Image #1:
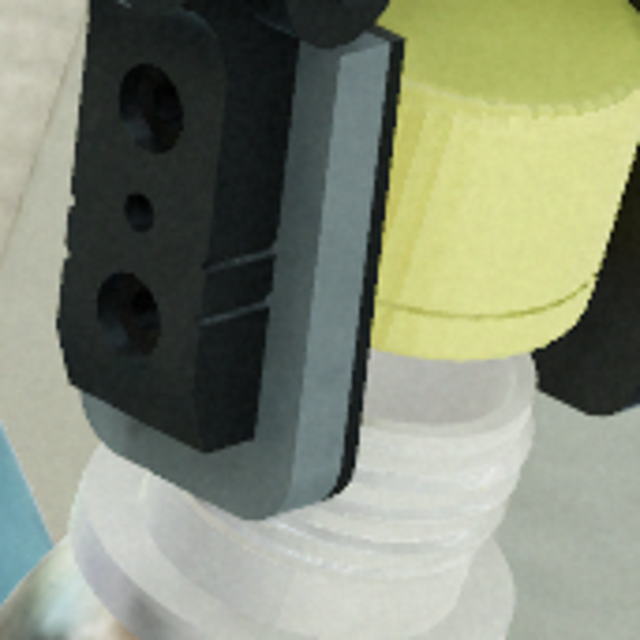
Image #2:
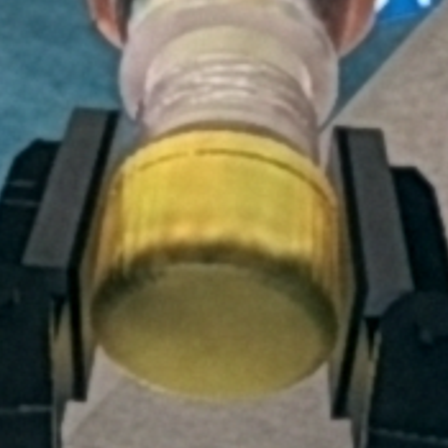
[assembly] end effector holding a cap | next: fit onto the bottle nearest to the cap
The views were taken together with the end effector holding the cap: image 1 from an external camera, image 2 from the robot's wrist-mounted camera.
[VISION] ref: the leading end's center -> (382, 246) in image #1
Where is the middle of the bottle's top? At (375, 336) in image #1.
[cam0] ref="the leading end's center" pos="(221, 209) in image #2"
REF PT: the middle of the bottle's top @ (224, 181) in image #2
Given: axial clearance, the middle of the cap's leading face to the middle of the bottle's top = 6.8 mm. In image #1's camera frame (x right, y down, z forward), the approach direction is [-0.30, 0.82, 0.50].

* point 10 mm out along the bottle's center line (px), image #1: (415, 225)
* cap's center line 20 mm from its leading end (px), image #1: (454, 16)
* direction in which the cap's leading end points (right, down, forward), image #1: [-0.26, 0.83, 0.49]
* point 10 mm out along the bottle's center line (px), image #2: (221, 237)
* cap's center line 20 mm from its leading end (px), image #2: (214, 332)
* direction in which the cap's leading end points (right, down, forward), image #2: [0.01, -0.67, 0.74]
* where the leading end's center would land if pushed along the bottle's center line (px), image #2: (223, 171)
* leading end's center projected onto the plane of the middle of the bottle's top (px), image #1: (355, 321)

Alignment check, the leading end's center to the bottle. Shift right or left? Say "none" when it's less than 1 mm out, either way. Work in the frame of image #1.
right

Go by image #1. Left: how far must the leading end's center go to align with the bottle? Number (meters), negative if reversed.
-0.0017

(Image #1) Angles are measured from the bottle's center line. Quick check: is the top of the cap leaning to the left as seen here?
Yes.

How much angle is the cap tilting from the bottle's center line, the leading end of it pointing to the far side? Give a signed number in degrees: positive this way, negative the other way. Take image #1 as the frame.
-1
